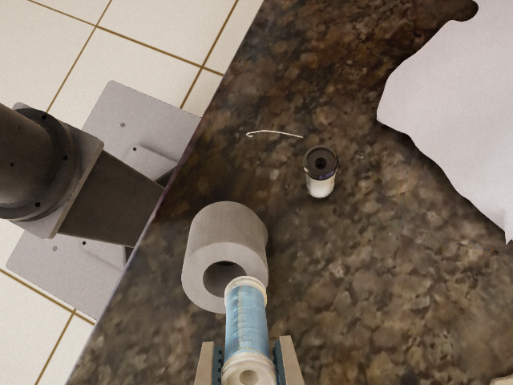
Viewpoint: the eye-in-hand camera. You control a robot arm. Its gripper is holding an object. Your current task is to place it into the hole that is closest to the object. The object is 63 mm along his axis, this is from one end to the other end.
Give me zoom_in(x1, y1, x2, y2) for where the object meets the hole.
zoom_in(140, 185, 340, 385)
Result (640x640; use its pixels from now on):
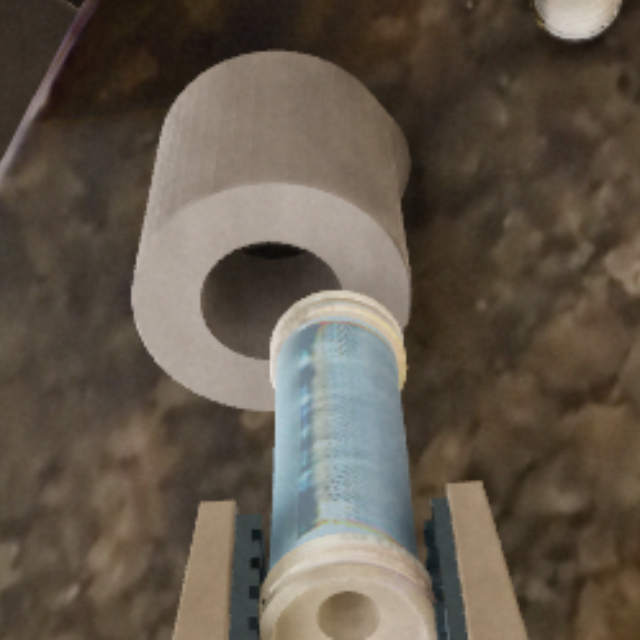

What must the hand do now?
Tilt the object's rear end 7° to the far side, pivoting on its leading end. Shift the object 0.0101 m left. Then push it straight in.

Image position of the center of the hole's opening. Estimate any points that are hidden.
[272, 301]

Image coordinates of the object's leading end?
[337, 347]

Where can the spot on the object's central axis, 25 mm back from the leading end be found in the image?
[341, 445]

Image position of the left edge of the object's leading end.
[270, 348]

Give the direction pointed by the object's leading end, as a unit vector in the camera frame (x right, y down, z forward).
[-0.05, -0.30, 0.95]

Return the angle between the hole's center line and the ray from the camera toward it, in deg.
36

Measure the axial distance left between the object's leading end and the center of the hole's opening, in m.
0.0122

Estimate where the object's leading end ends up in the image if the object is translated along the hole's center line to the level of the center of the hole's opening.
[335, 299]

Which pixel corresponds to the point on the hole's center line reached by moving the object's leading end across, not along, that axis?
[271, 349]

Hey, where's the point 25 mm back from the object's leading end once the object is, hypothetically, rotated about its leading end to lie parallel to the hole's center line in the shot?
[343, 463]

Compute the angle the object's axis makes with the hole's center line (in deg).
7
